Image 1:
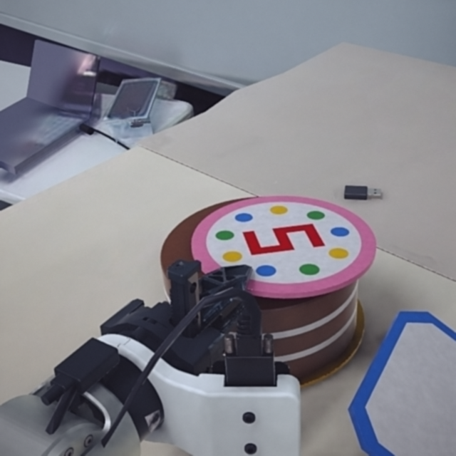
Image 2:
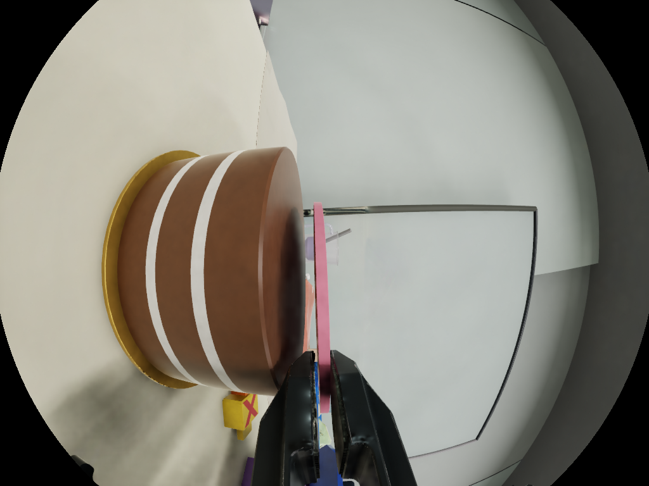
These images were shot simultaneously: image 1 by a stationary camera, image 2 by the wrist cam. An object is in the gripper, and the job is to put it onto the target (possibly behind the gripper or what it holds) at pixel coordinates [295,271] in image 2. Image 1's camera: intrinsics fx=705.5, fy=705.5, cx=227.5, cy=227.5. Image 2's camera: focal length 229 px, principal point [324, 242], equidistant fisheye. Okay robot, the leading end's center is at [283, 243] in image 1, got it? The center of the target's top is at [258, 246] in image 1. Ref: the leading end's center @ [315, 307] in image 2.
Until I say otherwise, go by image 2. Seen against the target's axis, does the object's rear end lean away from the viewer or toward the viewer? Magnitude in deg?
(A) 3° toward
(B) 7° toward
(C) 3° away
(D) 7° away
C
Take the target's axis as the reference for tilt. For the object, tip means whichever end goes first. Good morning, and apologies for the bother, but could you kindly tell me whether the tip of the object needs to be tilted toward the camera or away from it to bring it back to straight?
Away
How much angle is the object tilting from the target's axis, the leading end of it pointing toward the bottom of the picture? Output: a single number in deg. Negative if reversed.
1
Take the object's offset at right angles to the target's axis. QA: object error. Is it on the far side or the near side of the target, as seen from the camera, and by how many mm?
Far side, 6 mm
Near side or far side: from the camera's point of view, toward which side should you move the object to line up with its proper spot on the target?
Near side
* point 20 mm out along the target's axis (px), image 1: [257, 223]
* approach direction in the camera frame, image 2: [-1.00, 0.01, 0.01]
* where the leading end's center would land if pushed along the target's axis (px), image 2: [296, 307]
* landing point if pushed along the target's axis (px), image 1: [283, 257]
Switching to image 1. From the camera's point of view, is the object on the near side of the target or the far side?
The near side.
